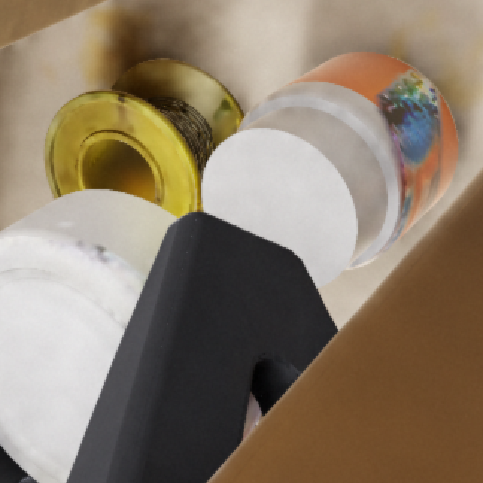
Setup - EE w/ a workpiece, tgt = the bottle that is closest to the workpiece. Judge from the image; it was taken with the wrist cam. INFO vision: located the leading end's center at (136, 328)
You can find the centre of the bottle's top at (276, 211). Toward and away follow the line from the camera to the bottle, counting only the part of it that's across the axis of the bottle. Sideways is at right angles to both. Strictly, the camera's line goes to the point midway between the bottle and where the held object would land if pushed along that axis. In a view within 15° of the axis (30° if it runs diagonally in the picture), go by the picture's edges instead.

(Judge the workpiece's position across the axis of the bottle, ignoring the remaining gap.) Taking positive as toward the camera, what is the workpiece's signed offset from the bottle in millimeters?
+8 mm
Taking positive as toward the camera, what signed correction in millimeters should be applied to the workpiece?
-8 mm
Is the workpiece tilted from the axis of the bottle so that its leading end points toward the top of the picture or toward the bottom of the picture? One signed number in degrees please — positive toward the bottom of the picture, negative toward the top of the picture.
0
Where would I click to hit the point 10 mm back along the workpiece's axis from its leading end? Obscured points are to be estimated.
(82, 375)
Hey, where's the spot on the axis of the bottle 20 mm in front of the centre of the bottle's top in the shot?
(206, 272)
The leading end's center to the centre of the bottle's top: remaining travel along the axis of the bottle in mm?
44 mm
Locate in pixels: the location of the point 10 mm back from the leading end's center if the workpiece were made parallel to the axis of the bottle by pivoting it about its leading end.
(82, 375)
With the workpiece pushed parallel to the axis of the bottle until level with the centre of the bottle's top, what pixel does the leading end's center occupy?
(313, 176)
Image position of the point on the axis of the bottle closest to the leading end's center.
(98, 366)
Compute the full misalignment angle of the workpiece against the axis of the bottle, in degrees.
1
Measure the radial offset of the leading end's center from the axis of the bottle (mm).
8
